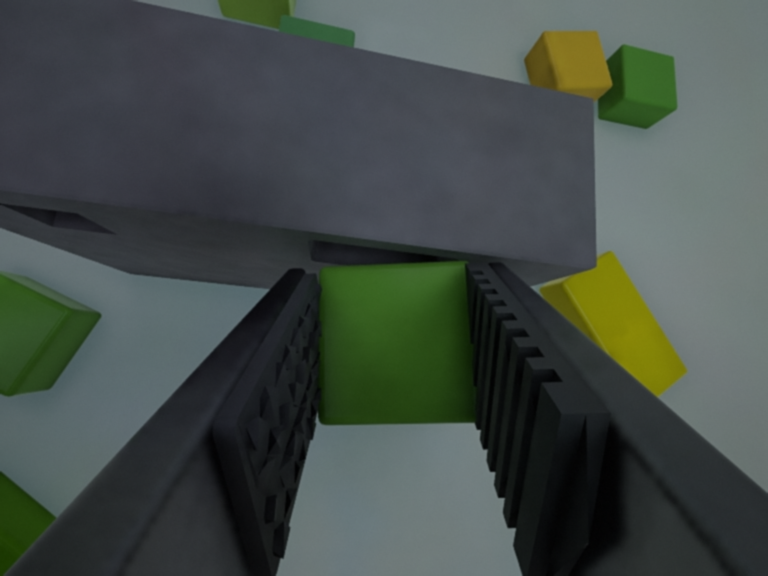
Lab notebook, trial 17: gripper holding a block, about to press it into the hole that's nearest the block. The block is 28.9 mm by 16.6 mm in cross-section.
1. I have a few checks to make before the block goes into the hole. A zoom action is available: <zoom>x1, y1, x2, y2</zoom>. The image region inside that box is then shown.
<zoom>200, 140, 590, 530</zoom>
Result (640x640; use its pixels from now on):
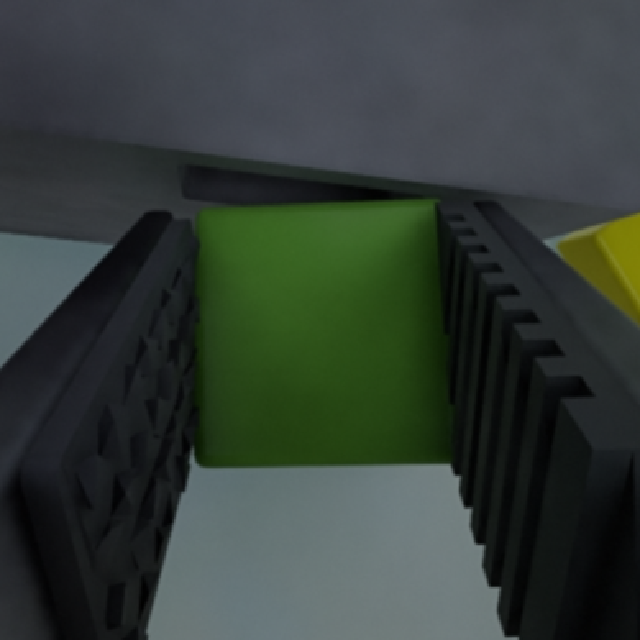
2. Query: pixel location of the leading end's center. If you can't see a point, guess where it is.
(320, 216)
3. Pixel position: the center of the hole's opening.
(295, 197)
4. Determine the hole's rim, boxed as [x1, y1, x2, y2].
[176, 162, 428, 223]
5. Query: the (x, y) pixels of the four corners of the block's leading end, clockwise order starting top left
(192, 205), (447, 194), (424, 226), (221, 233)
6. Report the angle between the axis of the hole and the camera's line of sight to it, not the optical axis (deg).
75.6 degrees
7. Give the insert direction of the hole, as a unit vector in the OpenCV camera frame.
[0.09, -0.98, 0.17]
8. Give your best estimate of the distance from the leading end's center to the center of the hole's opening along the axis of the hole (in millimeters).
2.5 mm
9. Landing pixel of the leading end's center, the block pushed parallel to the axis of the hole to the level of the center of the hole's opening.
(322, 198)
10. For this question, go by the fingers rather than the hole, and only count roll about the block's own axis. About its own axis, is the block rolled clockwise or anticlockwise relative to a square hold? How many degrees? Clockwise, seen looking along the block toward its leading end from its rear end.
Anticlockwise, 2.0 degrees
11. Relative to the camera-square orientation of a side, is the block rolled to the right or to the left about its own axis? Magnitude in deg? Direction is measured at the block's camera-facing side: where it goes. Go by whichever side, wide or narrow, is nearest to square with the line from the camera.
Left, 1.1 degrees
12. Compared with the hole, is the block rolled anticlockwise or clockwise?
Anticlockwise
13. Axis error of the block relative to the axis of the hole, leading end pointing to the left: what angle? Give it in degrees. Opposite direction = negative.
6.5
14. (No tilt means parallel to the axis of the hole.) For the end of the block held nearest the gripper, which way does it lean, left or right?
right
